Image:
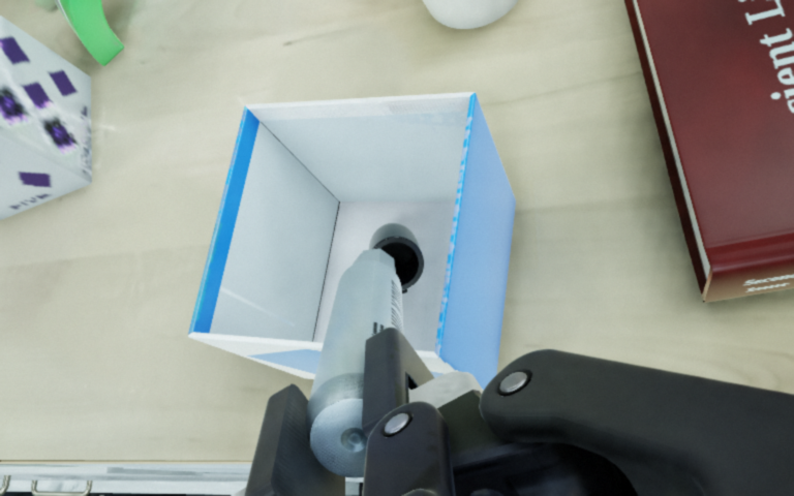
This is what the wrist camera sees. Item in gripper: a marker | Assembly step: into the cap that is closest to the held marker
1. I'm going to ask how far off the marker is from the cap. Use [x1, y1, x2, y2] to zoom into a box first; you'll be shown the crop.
[260, 200, 420, 360]
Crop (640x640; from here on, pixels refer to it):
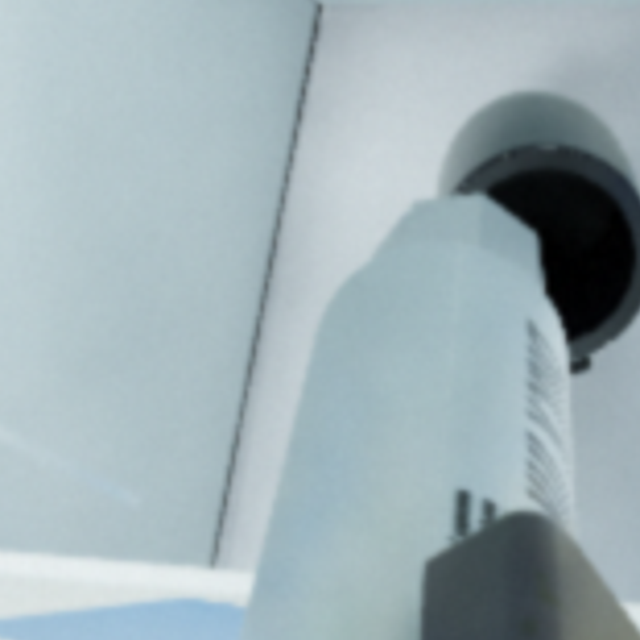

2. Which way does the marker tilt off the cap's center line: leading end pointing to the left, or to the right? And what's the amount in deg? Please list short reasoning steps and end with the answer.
Leading end at [459, 277]
50 mm back along its center line: [438, 474]
If it were straight, that would be at [460, 448]
The difference has a component of 22.2 px to the left
At about 13.63 px/mm, that's 22.2 / 13.63 = 1.6 mm
Its back end leans asin(1.6 / 50) = 2° that way, so its leading end points to the right
So: 2° right

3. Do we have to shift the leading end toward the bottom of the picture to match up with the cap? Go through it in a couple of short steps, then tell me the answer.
Leading end at [459, 277], cap at [545, 257]
Gap along the axis ≈ 17.0 mm
Pushed straight in, it lands at [458, 233]
Its miss has a component of 24.3 px toward the top of the picture
Scale that way ≈ 9.98 px/mm
Offset = 24.3 / 9.98 = 2.4 mm
So: Yes

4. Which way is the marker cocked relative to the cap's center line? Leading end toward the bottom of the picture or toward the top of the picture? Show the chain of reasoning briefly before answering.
Leading end at [459, 277]
50 mm back along its center line: [438, 474]
If it were straight, that would be at [460, 448]
The difference has a component of 25.5 px toward the bottom of the picture
At about 13.08 px/mm, that's 25.5 / 13.08 = 1.9 mm
Its back end leans asin(1.9 / 50) = 2° that way, so its leading end points toward the top of the picture
So: Up

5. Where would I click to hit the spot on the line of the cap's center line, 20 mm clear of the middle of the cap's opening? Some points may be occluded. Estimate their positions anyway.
[553, 311]

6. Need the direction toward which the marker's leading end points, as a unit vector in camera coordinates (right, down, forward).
[0.00, -0.26, 0.97]

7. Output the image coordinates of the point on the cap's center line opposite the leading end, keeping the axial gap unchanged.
[551, 302]

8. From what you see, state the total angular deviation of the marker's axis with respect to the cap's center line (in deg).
3
